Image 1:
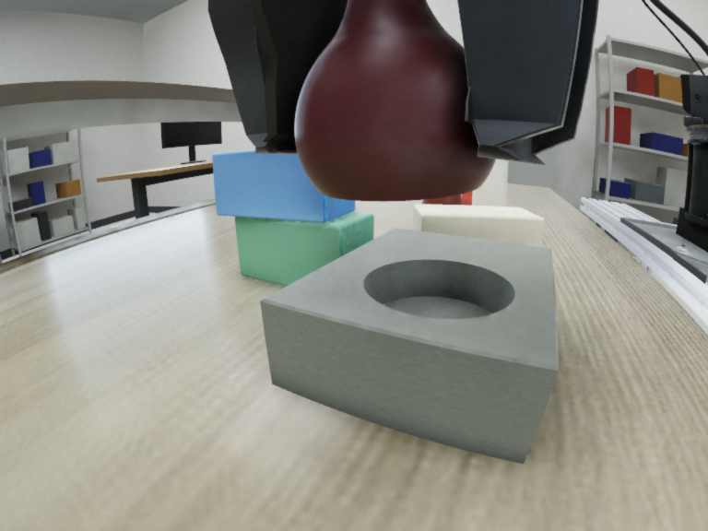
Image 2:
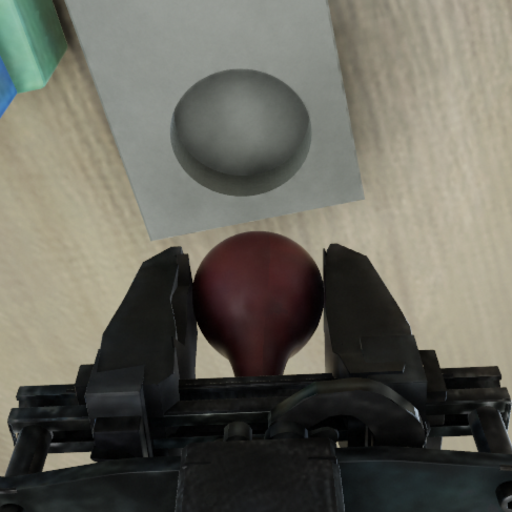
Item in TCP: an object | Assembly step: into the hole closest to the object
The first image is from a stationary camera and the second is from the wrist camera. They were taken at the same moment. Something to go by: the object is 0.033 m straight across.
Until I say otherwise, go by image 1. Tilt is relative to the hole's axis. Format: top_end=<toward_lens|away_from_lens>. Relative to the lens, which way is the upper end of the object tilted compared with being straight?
top_end=toward_lens

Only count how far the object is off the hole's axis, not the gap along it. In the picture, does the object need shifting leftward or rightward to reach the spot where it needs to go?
It needs shifting rightward.

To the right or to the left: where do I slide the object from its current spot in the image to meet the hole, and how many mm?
To the right, 8.9 mm

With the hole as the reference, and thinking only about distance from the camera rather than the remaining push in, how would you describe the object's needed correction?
Further from the camera

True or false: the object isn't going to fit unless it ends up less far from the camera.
False

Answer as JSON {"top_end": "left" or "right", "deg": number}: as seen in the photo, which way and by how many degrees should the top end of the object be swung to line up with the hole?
{"top_end": "right", "deg": 3}
